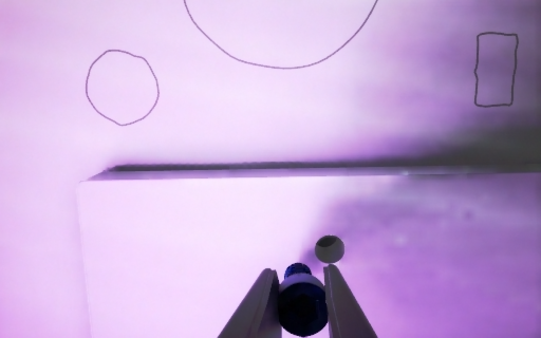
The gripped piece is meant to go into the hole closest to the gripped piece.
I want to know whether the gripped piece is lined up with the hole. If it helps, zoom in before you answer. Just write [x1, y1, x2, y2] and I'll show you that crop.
[230, 188, 380, 338]
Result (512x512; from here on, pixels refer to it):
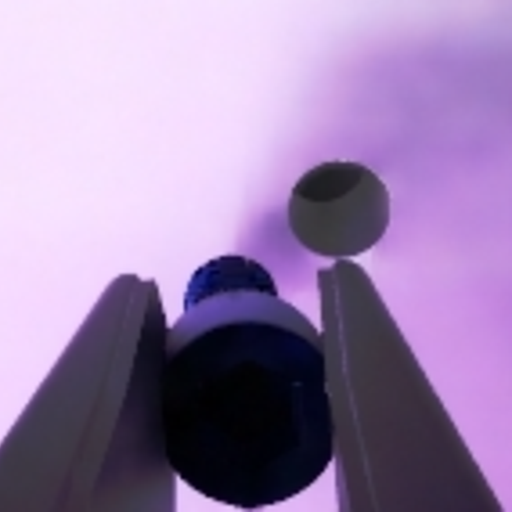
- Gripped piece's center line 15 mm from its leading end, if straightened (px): [242, 387]
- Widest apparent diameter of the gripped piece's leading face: 95 px
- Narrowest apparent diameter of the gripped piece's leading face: 92 px
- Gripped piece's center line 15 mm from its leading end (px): [239, 354]
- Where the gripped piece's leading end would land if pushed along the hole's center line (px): [226, 265]
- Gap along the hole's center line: 7.1 mm
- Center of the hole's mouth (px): [340, 210]
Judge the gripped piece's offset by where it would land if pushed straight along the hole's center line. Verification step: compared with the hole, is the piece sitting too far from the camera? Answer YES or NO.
YES
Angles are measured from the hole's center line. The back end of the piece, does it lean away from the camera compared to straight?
No
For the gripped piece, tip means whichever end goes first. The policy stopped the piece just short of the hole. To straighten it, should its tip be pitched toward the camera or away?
Its tip should be pitched toward the camera.
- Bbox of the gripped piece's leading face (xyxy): [183, 252, 278, 347]
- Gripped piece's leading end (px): [230, 300]
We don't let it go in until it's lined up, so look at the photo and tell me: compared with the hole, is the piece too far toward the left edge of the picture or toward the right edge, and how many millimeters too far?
Toward the left edge, 11.0 mm
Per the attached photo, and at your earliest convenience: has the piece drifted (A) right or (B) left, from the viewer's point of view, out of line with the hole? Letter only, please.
B
